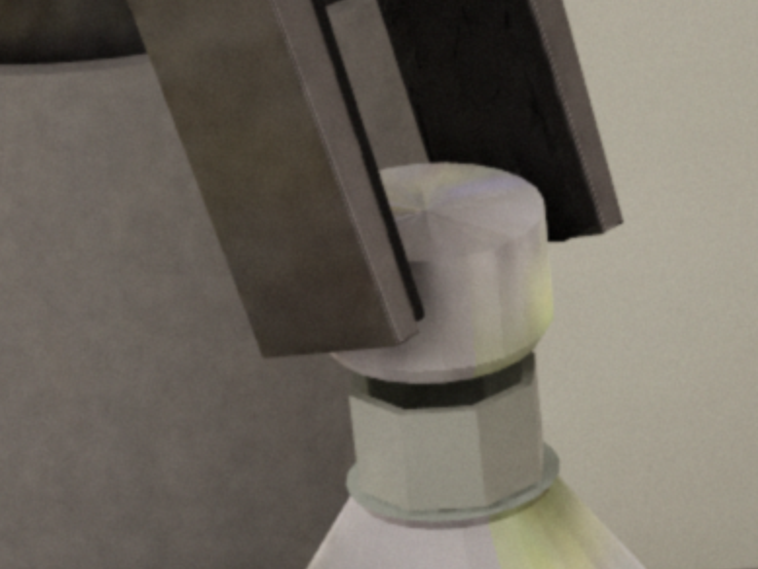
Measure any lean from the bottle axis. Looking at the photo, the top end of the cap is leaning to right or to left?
right
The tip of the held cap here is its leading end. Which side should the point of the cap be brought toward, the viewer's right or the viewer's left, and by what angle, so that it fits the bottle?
The viewer's right, 2°
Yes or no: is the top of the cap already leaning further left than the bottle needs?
no
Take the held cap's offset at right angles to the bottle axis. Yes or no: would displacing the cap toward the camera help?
Yes
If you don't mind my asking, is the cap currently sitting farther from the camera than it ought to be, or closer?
farther
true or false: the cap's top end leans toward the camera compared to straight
true
